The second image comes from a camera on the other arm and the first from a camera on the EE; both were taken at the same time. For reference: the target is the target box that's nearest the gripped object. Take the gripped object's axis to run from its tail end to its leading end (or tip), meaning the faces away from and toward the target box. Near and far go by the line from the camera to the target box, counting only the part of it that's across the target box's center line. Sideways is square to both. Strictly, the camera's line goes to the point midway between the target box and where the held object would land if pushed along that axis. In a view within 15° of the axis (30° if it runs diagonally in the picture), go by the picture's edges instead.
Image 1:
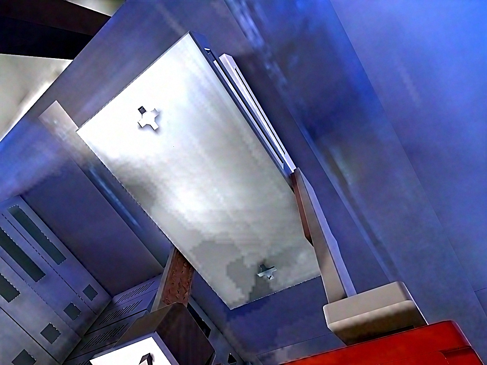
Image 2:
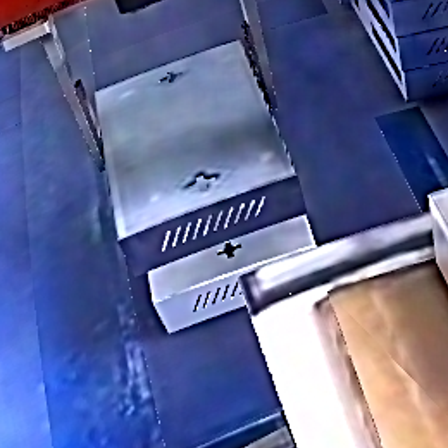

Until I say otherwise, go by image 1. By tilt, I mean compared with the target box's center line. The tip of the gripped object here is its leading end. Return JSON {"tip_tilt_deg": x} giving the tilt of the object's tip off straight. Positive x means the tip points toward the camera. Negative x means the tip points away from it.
{"tip_tilt_deg": 2}
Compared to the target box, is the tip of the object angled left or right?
Left.
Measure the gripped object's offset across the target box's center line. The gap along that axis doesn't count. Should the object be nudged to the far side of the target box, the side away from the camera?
Yes
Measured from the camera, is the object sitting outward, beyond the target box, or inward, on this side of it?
Inward
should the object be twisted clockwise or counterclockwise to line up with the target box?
clockwise
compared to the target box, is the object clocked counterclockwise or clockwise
counterclockwise
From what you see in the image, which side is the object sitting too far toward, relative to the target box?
The left
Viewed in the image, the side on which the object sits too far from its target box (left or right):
Left
